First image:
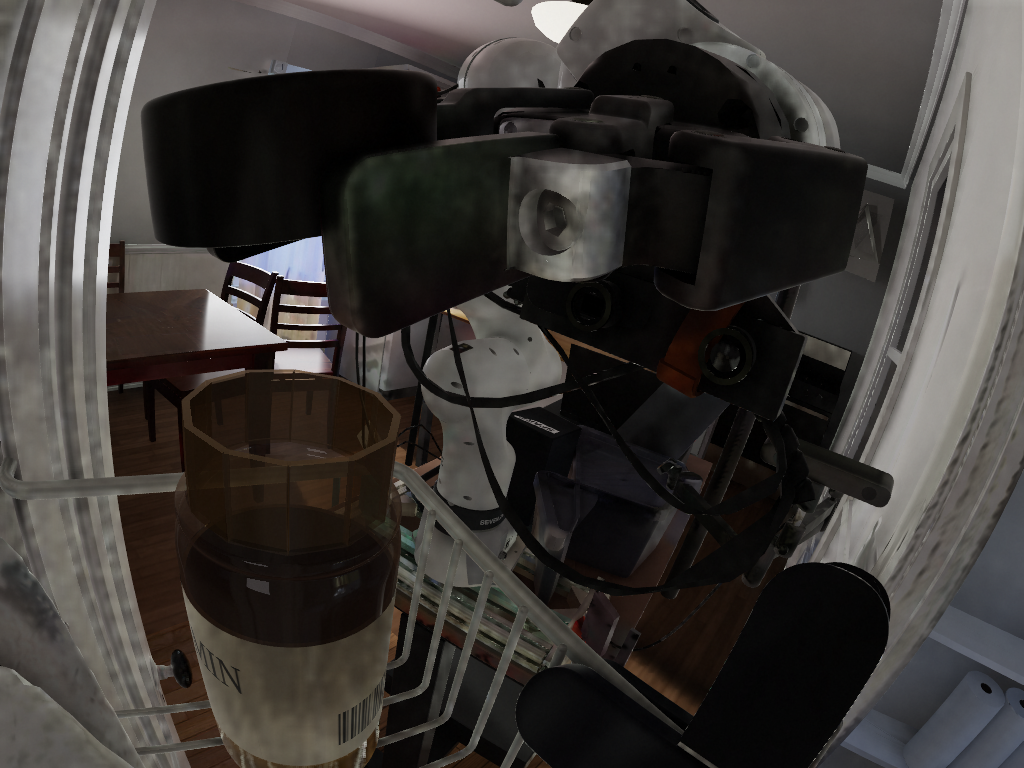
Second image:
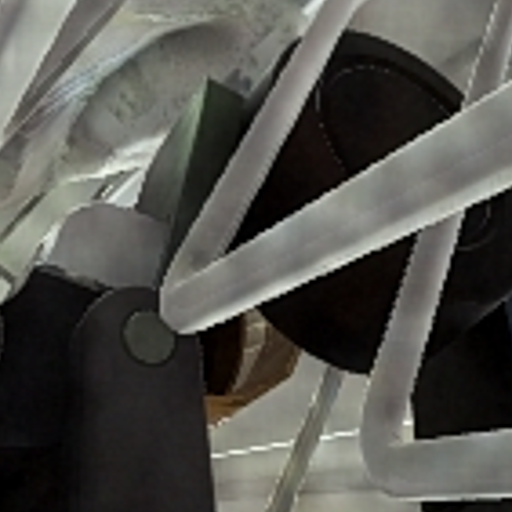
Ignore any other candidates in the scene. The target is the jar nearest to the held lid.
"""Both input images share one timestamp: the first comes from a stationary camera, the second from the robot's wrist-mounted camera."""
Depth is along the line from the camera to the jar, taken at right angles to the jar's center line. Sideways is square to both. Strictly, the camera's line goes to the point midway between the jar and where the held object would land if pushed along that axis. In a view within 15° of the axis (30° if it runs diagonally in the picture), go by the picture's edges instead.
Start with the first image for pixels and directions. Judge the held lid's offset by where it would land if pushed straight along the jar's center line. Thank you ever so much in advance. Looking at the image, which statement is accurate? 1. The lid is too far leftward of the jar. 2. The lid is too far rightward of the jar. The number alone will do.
1
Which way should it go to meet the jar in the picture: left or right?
Right
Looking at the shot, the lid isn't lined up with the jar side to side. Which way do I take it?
Right
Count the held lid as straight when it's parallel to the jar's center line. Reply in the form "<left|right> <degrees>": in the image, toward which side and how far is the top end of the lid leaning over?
left 14
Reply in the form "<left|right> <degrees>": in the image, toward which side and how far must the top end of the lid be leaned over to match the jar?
right 14
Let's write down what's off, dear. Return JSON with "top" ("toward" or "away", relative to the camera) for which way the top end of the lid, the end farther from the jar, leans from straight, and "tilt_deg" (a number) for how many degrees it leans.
{"top": "toward", "tilt_deg": 8}
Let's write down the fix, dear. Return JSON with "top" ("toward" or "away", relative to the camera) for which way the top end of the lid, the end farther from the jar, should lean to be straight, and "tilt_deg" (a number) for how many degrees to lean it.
{"top": "away", "tilt_deg": 8}
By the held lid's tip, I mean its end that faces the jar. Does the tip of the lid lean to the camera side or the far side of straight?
It leans to the far side, by 8°.
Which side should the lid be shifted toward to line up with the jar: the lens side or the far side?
the lens side
